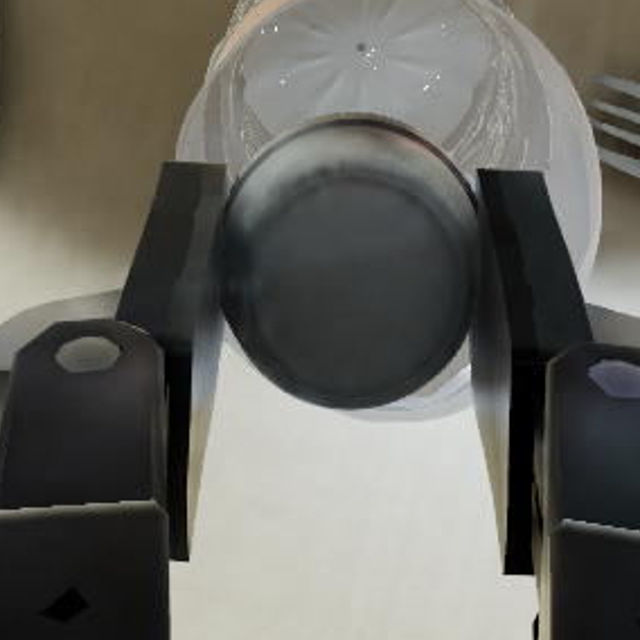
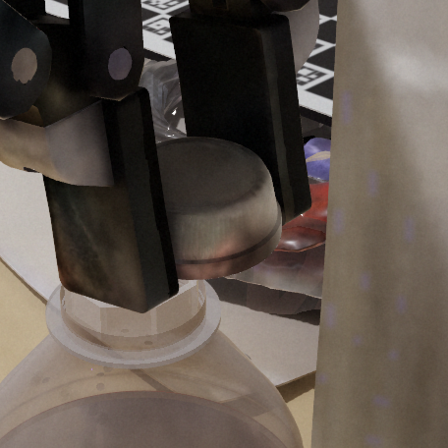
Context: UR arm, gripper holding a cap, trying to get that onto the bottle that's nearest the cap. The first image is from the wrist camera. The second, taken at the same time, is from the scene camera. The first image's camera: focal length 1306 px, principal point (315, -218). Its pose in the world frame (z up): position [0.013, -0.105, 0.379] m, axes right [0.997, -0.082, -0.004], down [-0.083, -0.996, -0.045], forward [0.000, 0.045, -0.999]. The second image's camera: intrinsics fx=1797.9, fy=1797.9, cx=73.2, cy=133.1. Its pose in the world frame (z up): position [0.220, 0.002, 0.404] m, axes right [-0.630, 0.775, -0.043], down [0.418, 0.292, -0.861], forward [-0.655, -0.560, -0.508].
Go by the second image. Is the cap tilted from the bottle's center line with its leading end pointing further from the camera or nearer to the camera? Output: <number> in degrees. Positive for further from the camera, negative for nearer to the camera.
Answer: -0.7
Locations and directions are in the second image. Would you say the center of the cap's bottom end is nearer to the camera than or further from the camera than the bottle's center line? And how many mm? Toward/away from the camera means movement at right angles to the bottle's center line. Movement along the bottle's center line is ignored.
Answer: Nearer, 2 mm
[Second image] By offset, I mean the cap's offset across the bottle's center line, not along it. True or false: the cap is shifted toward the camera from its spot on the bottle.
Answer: True
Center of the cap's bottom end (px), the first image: (349, 248)
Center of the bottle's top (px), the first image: (400, 306)
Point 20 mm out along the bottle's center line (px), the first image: (413, 377)
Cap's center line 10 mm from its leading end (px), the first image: (352, 281)
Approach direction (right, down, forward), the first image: [0.00, 0.05, 1.00]
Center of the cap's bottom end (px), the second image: (195, 230)
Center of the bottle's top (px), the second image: (132, 267)
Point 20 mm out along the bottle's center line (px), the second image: (128, 170)
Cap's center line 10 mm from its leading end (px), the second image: (193, 180)
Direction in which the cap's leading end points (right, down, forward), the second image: [0.06, 0.87, 0.50]
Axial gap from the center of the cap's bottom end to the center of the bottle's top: 9 mm
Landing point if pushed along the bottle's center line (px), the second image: (195, 272)
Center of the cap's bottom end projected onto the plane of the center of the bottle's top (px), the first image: (348, 225)
